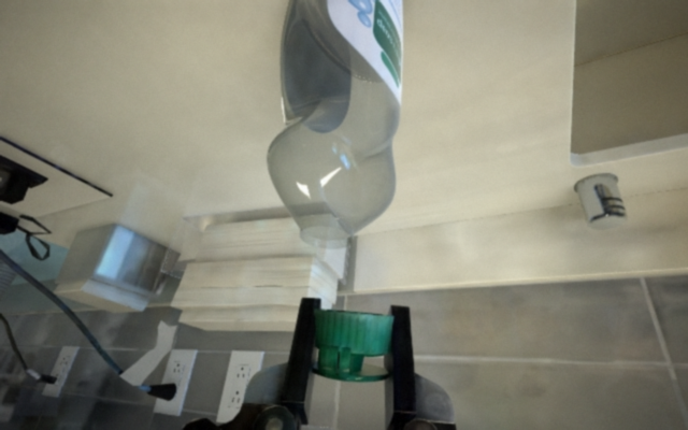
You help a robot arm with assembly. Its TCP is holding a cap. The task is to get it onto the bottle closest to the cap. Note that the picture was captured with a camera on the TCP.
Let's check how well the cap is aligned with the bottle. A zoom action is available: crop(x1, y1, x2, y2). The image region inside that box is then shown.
crop(240, 120, 550, 430)
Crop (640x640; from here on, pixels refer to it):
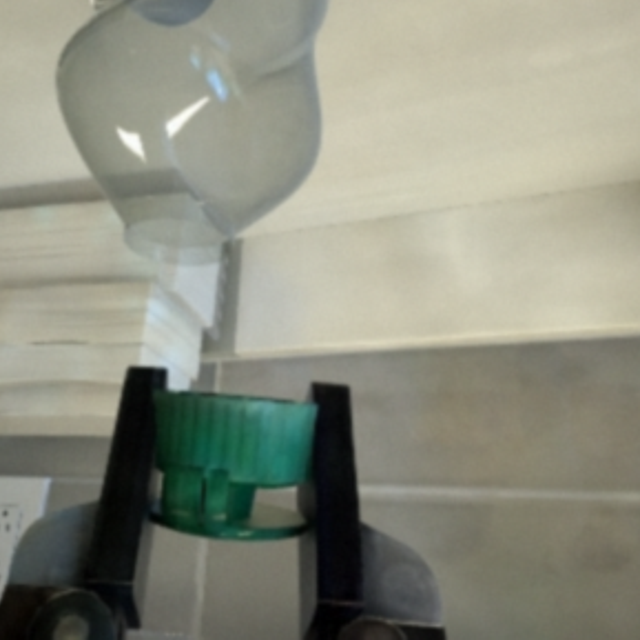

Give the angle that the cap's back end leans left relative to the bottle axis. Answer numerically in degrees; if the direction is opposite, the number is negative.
-1

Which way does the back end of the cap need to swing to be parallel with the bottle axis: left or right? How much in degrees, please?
1° left

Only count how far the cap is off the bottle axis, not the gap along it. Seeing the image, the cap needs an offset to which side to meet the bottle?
The left

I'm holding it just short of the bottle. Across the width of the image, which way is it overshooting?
To the right.

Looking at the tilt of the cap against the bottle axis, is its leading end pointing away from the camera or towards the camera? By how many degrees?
14° towards

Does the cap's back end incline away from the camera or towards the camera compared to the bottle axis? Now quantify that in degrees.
14° away

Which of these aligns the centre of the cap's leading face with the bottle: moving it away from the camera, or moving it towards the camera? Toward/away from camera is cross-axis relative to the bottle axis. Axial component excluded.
Away

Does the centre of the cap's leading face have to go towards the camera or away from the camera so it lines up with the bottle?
Away

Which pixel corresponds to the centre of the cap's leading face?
(235, 396)

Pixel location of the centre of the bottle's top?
(180, 225)

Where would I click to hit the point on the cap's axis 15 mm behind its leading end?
(228, 486)

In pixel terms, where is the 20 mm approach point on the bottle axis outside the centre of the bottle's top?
(169, 316)

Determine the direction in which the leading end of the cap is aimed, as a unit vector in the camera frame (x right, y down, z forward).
[0.09, -0.96, 0.25]

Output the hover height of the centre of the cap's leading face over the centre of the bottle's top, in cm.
3.61

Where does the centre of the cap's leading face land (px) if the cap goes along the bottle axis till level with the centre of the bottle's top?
(248, 215)

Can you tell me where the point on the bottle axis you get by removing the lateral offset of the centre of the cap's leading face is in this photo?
(159, 398)
